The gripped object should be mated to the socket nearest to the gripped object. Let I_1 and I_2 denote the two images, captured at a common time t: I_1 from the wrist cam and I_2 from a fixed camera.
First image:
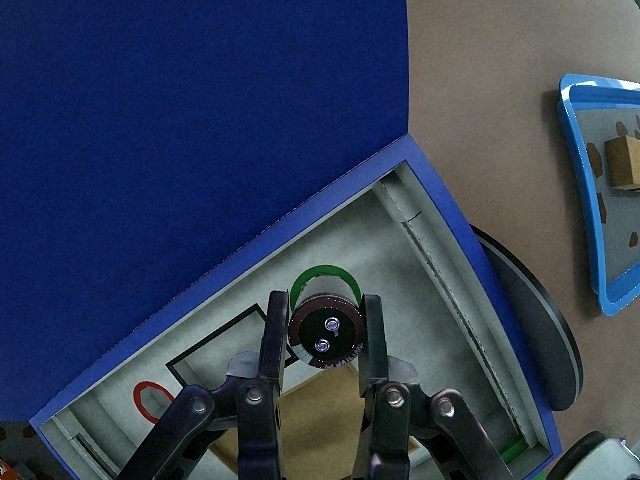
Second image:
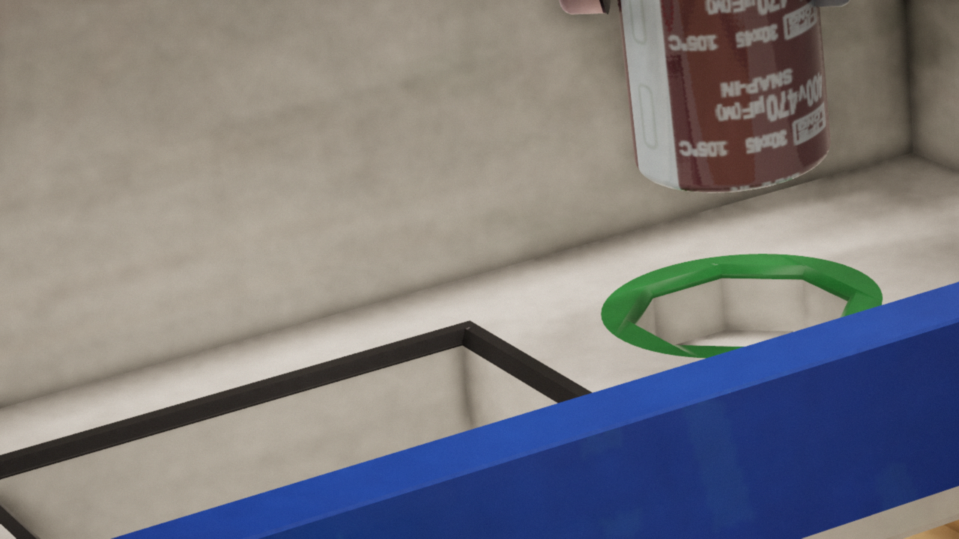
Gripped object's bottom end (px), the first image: [326, 302]
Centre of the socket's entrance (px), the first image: [325, 300]

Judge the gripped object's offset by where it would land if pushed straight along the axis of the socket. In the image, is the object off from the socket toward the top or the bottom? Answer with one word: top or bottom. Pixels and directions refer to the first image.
top

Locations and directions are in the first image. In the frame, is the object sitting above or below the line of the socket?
Above
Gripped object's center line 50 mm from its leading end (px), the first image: [327, 339]
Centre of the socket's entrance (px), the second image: [740, 304]
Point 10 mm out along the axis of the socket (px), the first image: [325, 304]

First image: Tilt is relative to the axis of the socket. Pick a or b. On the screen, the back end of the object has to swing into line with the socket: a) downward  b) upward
b
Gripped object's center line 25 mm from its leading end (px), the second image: [718, 6]
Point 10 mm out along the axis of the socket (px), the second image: [736, 244]
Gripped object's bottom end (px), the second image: [733, 159]
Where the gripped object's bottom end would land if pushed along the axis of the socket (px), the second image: [742, 294]
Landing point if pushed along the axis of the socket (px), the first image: [325, 294]
